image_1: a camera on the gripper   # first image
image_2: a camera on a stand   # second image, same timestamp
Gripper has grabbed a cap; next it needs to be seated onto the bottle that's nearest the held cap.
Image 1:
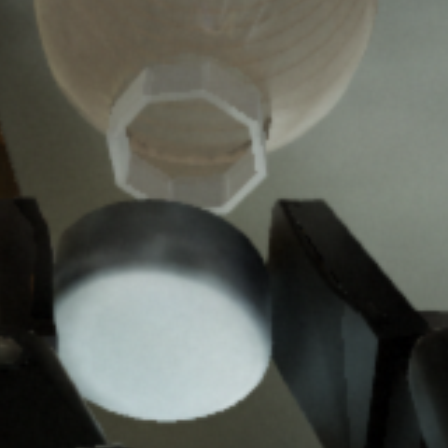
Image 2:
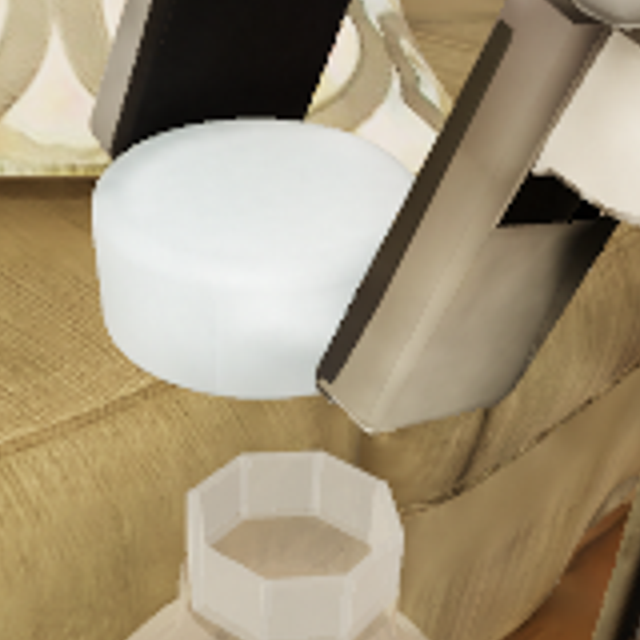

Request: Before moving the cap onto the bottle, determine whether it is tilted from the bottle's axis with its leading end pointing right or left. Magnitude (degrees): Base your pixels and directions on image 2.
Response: Right, 3°

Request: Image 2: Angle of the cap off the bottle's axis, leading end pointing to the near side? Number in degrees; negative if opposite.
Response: -3

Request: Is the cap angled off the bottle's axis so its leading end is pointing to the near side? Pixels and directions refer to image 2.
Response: No
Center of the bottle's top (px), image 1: (185, 155)
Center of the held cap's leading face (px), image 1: (156, 280)
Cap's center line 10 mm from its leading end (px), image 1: (152, 333)
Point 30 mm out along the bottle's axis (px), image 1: (177, 280)
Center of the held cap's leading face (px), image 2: (262, 306)
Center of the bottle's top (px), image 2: (294, 513)
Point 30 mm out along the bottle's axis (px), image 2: (312, 271)
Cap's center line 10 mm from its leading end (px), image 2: (261, 213)
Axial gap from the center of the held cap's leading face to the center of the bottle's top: 26 mm
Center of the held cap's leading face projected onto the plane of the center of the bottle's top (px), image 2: (253, 512)
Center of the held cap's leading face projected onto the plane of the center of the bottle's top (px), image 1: (165, 173)
